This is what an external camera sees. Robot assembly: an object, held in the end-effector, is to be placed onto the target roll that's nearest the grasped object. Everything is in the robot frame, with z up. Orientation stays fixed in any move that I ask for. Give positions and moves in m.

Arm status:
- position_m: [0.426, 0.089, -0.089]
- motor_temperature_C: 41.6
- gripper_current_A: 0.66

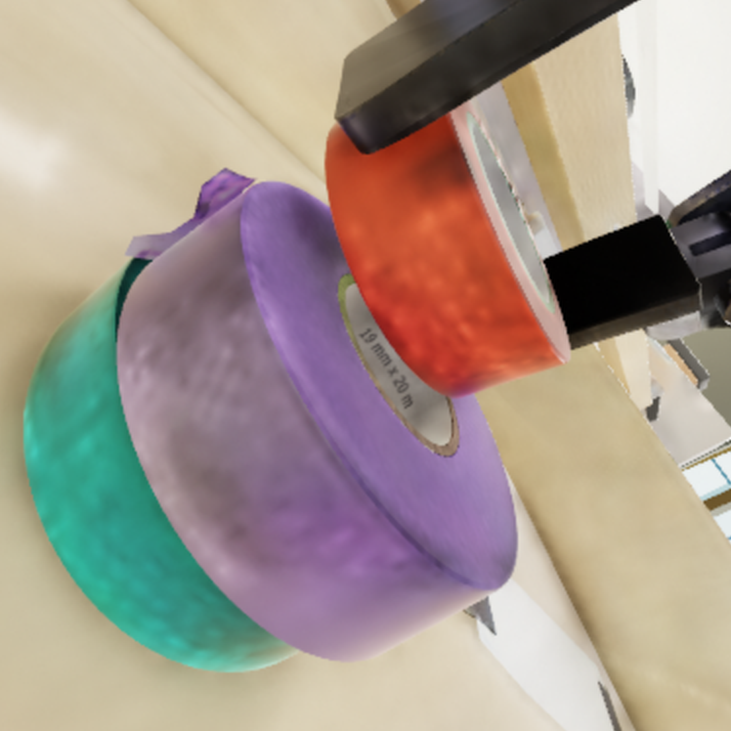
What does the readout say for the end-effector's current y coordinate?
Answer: 0.089 m
